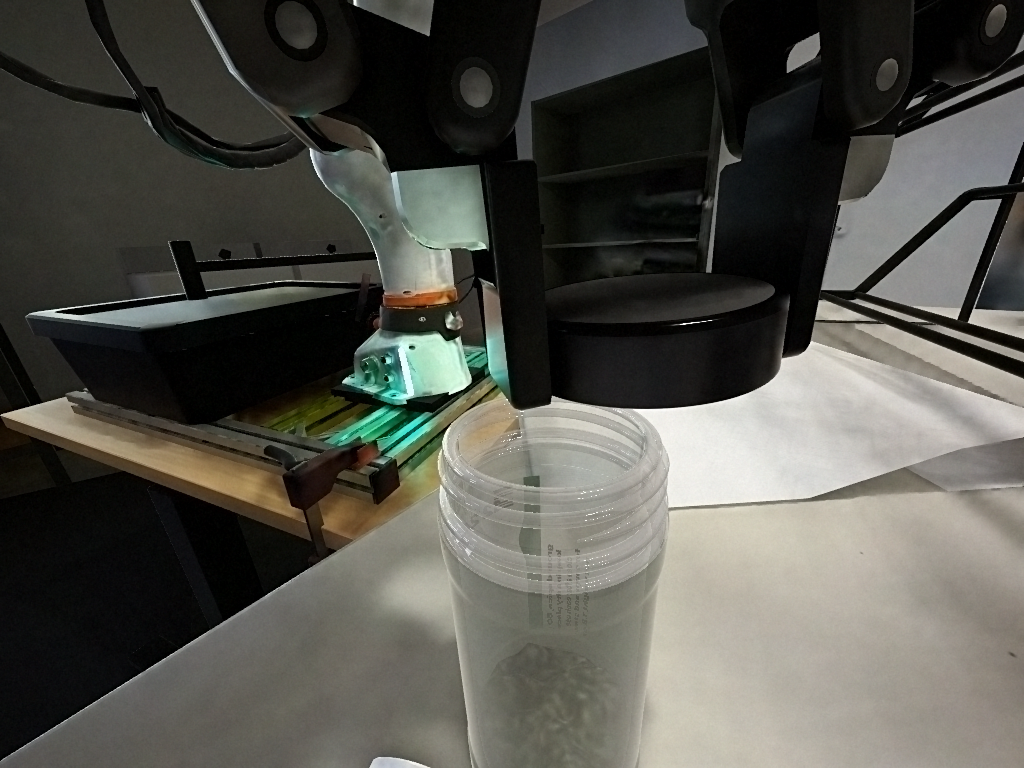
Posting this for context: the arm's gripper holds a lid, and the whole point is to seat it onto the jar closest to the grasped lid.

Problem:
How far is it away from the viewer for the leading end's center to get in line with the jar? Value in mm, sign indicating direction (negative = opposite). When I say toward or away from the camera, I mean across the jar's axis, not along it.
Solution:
-13
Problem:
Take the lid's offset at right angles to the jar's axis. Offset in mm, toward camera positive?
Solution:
-13 mm
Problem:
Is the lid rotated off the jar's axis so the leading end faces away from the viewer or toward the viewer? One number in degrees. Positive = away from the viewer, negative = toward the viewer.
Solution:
3
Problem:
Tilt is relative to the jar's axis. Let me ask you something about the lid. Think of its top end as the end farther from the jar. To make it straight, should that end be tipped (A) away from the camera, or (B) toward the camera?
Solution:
A
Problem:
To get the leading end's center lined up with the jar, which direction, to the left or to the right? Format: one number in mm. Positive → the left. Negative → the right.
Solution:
17
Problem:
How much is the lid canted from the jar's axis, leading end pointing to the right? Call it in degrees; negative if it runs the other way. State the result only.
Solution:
4
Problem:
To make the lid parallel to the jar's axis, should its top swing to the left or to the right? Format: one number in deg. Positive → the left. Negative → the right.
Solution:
-4
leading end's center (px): (636, 355)
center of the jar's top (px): (549, 429)
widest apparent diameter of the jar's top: 222 px
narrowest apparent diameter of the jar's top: 107 px
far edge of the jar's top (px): (559, 389)
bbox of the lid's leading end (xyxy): [519, 323, 779, 410]
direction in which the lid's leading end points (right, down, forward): [0.12, 0.92, 0.38]
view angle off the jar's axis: 62°
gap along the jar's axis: 12 mm
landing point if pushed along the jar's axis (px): (632, 407)
